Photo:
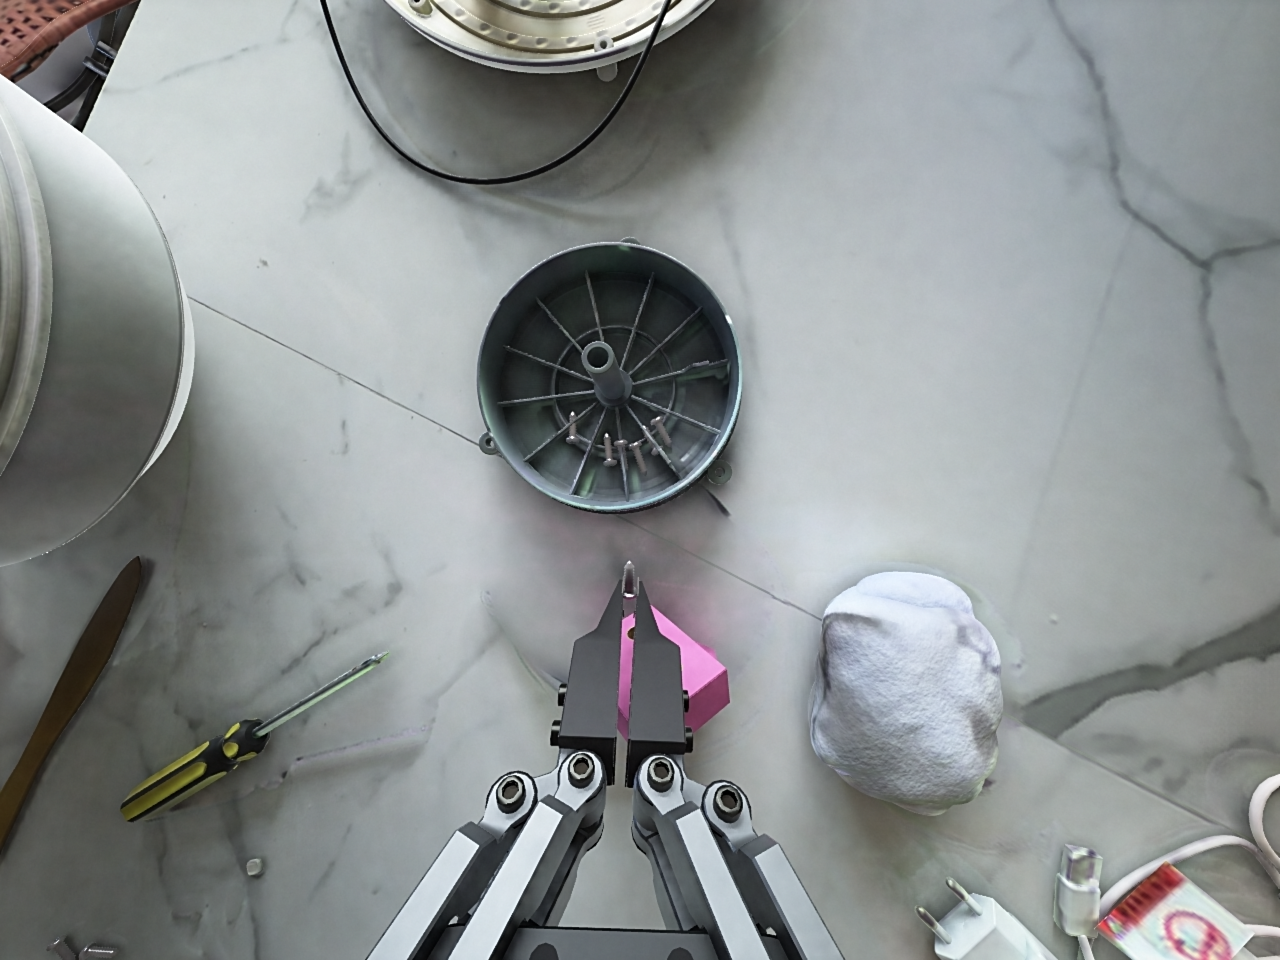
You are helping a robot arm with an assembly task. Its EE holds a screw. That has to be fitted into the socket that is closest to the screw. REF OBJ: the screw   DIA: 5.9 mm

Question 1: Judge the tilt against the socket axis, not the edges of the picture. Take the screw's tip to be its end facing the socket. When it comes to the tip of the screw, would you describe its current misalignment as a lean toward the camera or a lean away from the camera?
Away
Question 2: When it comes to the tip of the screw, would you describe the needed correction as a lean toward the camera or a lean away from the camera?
Toward
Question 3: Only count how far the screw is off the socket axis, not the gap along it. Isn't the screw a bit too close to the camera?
Yes
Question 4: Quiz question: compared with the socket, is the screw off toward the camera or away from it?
Toward it
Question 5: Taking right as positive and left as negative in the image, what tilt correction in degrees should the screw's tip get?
9°
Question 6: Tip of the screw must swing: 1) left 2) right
2
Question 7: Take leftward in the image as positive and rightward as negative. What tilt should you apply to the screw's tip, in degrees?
-9°
